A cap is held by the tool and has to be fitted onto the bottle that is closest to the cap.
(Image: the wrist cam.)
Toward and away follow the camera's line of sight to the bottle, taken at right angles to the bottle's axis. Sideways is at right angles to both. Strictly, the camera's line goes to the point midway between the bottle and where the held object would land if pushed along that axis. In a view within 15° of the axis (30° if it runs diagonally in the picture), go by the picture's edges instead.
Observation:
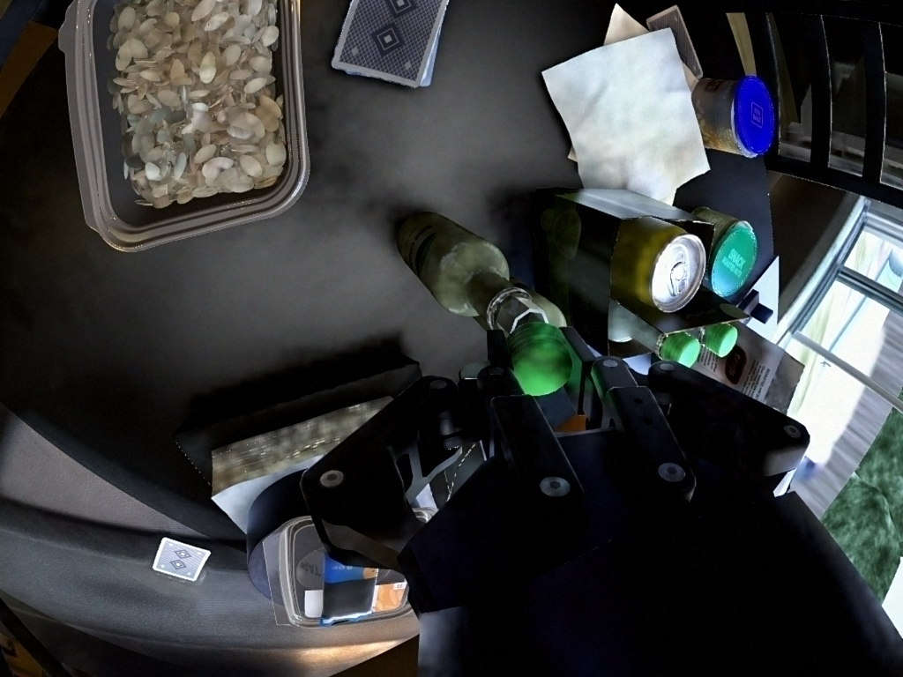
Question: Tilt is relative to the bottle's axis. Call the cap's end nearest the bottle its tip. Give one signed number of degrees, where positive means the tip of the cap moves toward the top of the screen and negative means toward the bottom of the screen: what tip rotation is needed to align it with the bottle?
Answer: -21
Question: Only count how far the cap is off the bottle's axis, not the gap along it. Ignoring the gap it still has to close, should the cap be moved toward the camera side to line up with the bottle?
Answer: No
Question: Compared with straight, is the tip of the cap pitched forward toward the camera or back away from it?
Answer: The tip is pitched back away from the camera.
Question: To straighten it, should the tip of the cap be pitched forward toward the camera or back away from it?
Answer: The tip should be pitched forward toward the camera.
